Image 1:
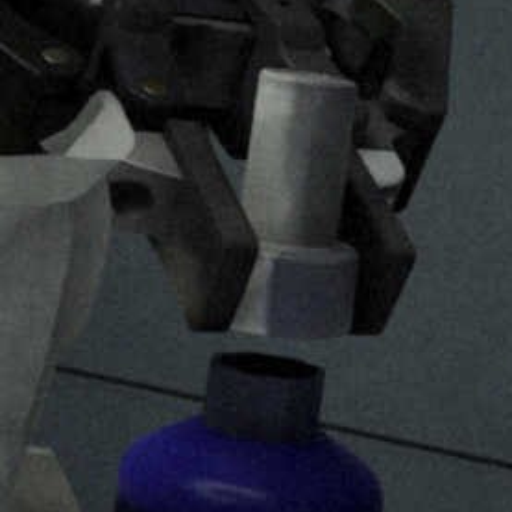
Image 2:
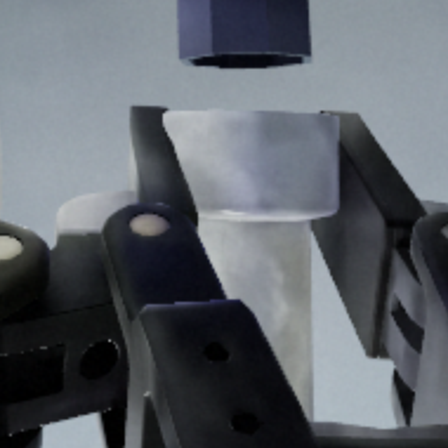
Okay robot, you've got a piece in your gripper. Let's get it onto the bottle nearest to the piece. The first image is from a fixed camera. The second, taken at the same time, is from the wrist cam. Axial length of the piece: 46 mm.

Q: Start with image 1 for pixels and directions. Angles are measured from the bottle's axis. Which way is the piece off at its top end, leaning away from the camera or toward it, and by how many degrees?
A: Toward the camera, 2°
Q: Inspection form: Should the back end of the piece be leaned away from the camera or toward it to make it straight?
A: The back end should be leaned 2° away from the camera.
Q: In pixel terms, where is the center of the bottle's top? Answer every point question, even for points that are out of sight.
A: (268, 365)
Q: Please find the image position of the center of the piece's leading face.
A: (275, 320)
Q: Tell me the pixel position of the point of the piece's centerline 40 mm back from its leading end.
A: (305, 110)
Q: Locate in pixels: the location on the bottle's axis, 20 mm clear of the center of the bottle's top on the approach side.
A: (283, 262)
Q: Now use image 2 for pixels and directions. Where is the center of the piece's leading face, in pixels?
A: (249, 114)
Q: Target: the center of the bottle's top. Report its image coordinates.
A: (246, 61)
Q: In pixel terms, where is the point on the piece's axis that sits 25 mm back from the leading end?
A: (251, 275)
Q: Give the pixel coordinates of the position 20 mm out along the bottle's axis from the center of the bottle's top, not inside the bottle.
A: (251, 185)
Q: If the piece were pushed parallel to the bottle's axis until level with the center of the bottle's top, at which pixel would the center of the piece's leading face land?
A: (247, 61)
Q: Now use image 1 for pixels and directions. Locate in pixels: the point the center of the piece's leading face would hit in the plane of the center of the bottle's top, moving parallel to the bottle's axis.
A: (269, 365)
